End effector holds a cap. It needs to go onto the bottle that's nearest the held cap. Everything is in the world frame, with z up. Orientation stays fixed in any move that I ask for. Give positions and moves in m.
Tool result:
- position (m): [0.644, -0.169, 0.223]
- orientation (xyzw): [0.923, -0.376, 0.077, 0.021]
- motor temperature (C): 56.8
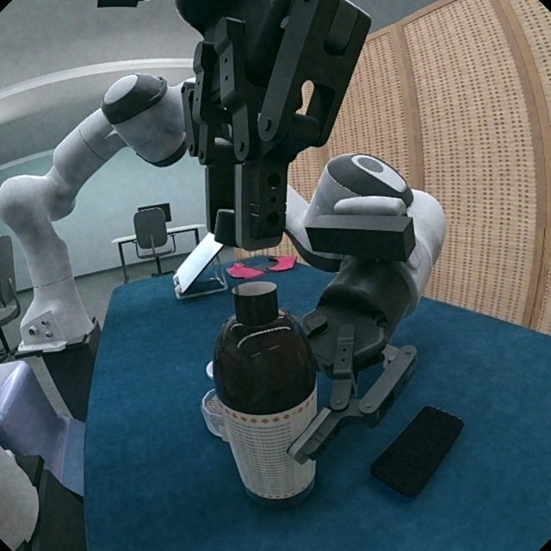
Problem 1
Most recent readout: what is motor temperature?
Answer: 56.8 C
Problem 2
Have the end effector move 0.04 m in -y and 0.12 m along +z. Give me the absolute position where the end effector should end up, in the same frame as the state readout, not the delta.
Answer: [0.644, -0.209, 0.343]
